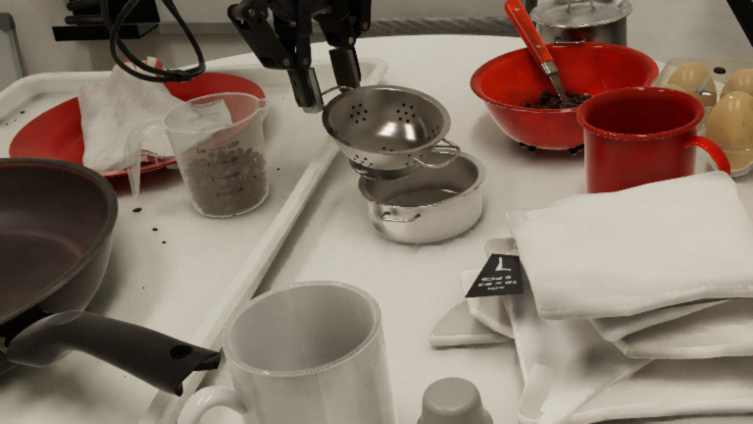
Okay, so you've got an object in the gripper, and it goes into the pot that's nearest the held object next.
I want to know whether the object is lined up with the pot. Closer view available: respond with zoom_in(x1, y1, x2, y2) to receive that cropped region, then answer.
zoom_in(170, 0, 520, 350)
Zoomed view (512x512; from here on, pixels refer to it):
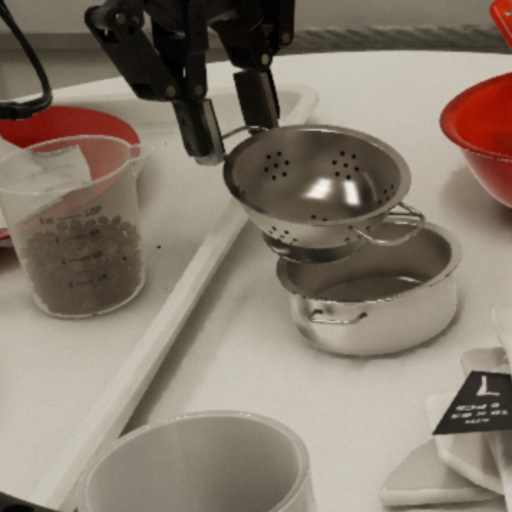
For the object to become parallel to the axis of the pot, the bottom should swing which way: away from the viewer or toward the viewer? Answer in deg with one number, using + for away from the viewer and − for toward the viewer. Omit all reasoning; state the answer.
-10
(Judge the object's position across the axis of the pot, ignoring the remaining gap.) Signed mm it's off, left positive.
27.6 mm
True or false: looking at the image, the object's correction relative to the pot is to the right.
True
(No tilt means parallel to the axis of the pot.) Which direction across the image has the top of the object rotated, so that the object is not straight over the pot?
Right
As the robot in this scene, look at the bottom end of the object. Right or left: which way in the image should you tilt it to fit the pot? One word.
right
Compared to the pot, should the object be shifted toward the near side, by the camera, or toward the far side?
Toward the near side, 22.4 mm.
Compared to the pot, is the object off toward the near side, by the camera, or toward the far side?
Toward the far side, 22.4 mm.
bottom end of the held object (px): (313, 234)
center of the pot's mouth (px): (368, 257)
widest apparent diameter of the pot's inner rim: 169 px
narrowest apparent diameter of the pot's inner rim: 75 px
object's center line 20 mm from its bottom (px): (315, 204)
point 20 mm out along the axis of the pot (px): (364, 224)
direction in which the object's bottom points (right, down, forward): [-0.04, 0.79, 0.61]
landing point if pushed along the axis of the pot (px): (315, 246)
